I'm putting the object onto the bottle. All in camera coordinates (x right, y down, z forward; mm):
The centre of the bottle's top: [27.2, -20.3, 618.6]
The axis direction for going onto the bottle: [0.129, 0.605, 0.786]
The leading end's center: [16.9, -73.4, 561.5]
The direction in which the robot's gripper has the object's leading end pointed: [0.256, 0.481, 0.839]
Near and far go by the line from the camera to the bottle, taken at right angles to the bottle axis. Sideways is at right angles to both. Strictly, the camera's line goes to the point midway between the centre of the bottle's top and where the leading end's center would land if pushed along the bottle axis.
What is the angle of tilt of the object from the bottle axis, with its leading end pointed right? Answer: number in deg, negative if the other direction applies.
8.1
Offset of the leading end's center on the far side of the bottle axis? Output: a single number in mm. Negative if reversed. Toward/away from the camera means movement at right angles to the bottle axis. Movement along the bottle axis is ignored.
7.3
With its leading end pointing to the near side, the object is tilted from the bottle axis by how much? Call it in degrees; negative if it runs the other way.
-6.9
